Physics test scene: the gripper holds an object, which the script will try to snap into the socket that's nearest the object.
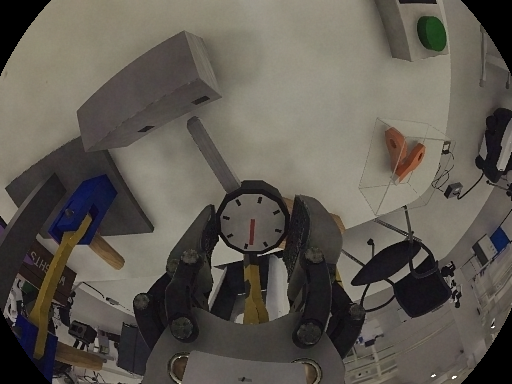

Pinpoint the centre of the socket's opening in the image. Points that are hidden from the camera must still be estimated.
(200, 100)

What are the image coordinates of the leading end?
(191, 118)

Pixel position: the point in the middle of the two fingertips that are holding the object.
(253, 208)

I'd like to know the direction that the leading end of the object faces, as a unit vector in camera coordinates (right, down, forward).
[-0.50, -0.83, -0.25]

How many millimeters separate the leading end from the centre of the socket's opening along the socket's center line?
8.0 mm

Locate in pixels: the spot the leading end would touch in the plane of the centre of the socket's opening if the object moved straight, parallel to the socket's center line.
(187, 106)

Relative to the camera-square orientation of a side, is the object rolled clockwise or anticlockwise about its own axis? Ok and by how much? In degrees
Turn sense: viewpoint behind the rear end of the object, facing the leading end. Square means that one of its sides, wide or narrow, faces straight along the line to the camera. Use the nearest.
Can't tell exactly from this view: probably between 2° clockwise and 29° anticlockwise. I'd look again from closer, or from another side.

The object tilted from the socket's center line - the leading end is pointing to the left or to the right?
Left

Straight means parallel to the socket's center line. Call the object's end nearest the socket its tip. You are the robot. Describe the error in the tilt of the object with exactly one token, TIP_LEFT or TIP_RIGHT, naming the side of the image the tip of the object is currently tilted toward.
TIP_LEFT

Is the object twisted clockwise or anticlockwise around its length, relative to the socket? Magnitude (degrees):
Unclear from this view: probably between 19° clockwise and 12° anticlockwise. I'd look again from closer, or from another side.

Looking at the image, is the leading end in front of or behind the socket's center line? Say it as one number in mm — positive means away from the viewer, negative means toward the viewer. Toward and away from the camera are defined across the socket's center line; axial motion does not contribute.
+2.9
